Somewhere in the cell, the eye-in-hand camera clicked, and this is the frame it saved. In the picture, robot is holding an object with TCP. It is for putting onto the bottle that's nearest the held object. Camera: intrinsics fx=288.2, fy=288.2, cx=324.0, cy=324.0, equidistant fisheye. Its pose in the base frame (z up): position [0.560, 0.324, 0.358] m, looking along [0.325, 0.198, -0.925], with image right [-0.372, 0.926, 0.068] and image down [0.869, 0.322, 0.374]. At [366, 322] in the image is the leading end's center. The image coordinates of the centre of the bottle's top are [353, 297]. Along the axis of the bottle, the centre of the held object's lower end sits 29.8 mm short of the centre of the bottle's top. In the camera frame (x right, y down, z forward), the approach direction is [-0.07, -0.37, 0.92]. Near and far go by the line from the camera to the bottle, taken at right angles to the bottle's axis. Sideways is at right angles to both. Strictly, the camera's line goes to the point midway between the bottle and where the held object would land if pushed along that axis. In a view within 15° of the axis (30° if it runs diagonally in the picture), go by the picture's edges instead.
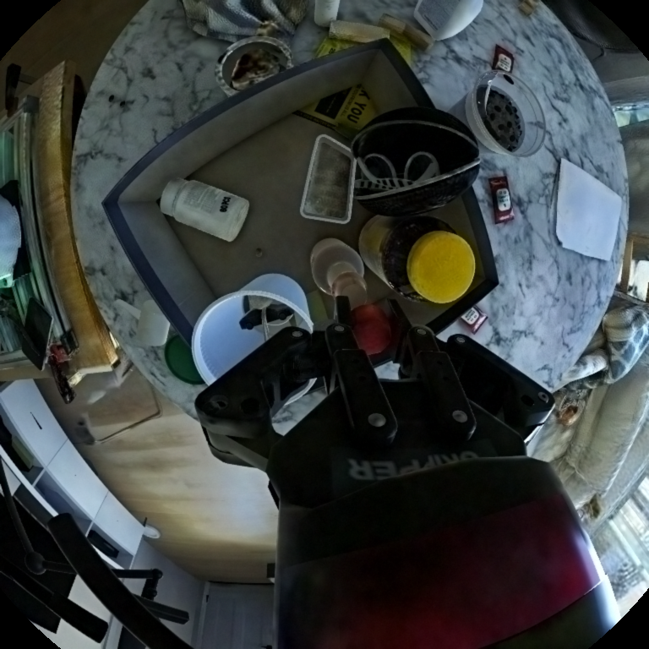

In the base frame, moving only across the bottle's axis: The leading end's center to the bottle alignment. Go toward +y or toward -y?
-y

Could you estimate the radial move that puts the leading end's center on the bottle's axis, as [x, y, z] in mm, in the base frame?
[-4.9, -4.7, 0.0]

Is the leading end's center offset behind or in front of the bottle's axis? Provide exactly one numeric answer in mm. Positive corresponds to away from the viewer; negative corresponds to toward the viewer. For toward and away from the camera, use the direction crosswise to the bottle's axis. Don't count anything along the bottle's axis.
6.7

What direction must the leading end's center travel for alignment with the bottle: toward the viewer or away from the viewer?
toward

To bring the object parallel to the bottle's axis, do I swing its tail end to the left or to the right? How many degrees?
9.2° right

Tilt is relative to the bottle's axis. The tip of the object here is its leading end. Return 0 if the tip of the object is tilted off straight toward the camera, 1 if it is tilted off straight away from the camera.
0

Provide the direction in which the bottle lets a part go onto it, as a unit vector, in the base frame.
[0.00, 0.00, -1.00]
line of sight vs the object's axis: 36.3°
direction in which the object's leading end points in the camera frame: [-0.02, -0.58, 0.81]
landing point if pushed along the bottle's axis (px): [357, 306]
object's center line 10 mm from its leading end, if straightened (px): [369, 329]
